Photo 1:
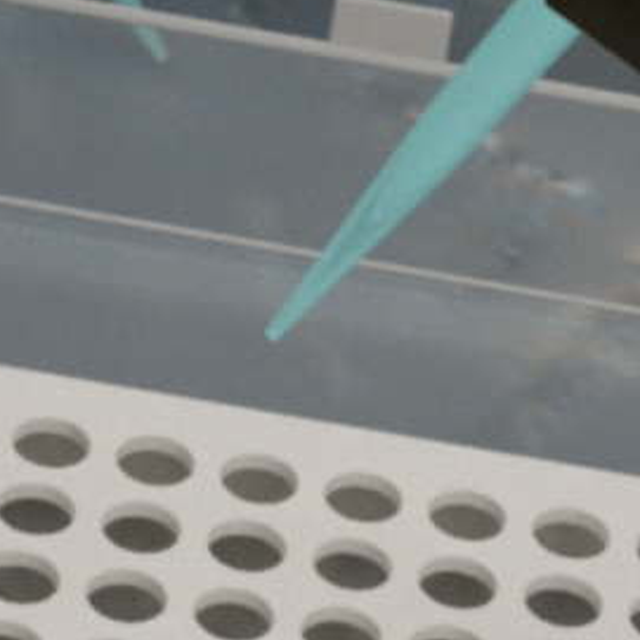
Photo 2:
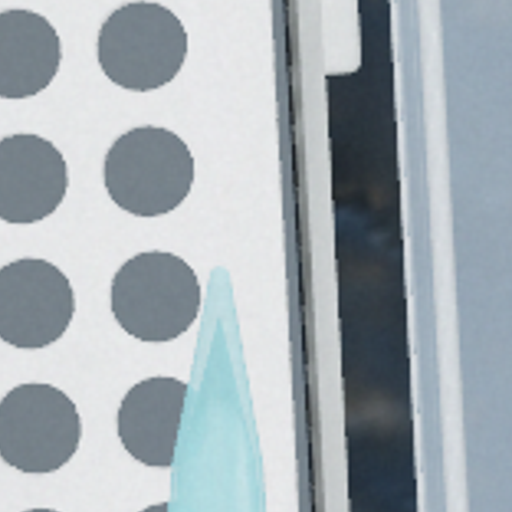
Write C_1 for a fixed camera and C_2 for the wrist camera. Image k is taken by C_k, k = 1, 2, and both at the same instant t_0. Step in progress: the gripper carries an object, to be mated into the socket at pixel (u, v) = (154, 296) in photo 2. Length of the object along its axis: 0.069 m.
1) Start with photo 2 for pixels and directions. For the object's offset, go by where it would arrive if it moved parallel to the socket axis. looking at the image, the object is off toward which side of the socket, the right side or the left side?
the right side
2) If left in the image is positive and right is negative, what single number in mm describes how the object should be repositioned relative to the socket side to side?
+5.9 mm
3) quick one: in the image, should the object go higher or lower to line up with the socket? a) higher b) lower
b
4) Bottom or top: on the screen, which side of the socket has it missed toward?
top
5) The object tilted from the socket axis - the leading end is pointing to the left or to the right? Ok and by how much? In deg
Left, 1°
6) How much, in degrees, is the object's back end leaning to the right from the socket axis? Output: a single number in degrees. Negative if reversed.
1
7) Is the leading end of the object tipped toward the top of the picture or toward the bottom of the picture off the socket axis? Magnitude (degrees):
Up, 25°
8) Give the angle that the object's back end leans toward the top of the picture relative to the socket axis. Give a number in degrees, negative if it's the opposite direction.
-25
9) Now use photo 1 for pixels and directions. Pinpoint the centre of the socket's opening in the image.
(259, 478)
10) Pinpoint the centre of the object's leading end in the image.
(272, 334)
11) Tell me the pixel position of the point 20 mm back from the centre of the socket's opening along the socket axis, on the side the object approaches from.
(286, 320)
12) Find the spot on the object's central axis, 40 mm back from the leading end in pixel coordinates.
(499, 69)
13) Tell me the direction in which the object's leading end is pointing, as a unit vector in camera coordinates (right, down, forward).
[-0.56, 0.64, 0.52]
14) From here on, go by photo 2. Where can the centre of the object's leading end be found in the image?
(219, 275)
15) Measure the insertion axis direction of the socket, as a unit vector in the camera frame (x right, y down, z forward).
[0.08, 0.01, 1.00]
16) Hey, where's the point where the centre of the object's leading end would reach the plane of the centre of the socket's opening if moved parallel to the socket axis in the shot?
(225, 278)
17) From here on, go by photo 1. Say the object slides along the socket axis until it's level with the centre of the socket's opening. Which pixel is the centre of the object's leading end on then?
(254, 439)
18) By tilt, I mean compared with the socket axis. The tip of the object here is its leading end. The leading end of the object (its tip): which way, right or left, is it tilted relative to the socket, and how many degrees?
Left, 26°
